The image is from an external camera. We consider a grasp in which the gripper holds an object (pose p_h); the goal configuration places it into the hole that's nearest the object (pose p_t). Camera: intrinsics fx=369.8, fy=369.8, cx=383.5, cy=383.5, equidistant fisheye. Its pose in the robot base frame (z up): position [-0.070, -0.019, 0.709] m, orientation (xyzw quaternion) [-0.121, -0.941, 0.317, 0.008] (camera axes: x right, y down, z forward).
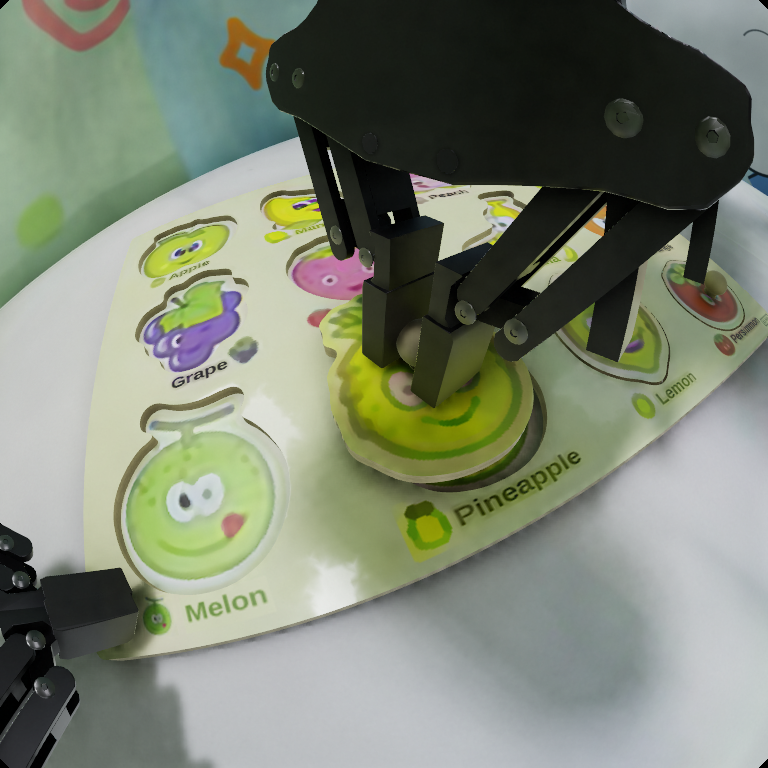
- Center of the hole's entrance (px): (442, 382)
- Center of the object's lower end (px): (417, 369)
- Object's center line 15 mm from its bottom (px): (418, 327)
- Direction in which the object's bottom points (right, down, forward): [0.06, 0.61, 0.79]
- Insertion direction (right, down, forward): [0.06, 0.60, 0.80]
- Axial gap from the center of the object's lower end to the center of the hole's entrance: 7.2 mm
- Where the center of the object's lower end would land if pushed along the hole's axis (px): (417, 385)
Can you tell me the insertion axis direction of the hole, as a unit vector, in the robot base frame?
[0.00, 0.00, -1.00]
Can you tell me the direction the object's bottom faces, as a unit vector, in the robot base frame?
[0.00, 0.01, -1.00]
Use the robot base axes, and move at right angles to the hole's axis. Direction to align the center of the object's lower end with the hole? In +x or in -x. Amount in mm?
-x, 6.9 mm
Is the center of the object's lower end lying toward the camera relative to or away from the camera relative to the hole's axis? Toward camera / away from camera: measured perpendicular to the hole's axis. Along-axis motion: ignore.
Toward
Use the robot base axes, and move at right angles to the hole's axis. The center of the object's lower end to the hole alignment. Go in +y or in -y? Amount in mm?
+y, 0.8 mm
